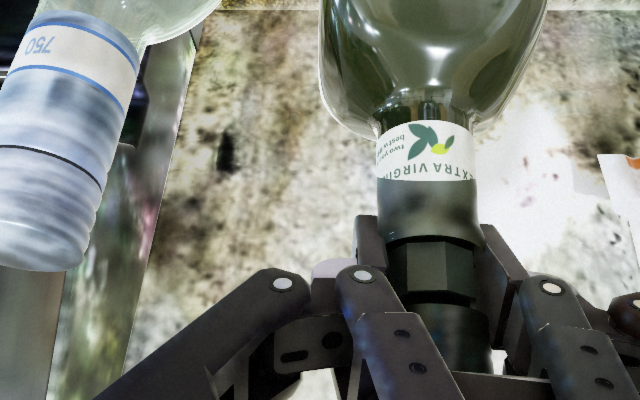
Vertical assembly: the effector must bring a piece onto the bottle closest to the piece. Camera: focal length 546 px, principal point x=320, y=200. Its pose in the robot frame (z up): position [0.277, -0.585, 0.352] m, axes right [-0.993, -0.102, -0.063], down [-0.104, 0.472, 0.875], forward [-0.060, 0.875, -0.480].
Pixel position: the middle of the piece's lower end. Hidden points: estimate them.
x=429, y=321
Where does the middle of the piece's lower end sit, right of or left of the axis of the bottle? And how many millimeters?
0 mm
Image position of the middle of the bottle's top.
x=430, y=305
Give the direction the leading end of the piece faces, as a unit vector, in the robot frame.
[0.01, 0.00, -1.00]
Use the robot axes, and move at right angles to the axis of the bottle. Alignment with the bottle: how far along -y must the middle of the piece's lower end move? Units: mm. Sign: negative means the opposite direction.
3
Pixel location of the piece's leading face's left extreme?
x=373, y=320
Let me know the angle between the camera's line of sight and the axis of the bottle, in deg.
72
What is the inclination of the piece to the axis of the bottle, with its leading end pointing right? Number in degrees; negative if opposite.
0
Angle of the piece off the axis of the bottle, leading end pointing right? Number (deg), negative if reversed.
0
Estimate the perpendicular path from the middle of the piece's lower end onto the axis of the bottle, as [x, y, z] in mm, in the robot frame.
[0.7, -3.0, 0.0]
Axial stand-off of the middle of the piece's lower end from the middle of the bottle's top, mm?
3 mm
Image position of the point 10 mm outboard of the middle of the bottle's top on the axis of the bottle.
x=431, y=342
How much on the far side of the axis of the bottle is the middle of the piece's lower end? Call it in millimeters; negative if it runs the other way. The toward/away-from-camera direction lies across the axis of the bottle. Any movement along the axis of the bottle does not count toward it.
3
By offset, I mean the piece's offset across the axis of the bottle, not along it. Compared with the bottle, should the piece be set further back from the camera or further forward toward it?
Further forward
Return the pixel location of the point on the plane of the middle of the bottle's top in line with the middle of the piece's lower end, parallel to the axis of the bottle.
x=429, y=308
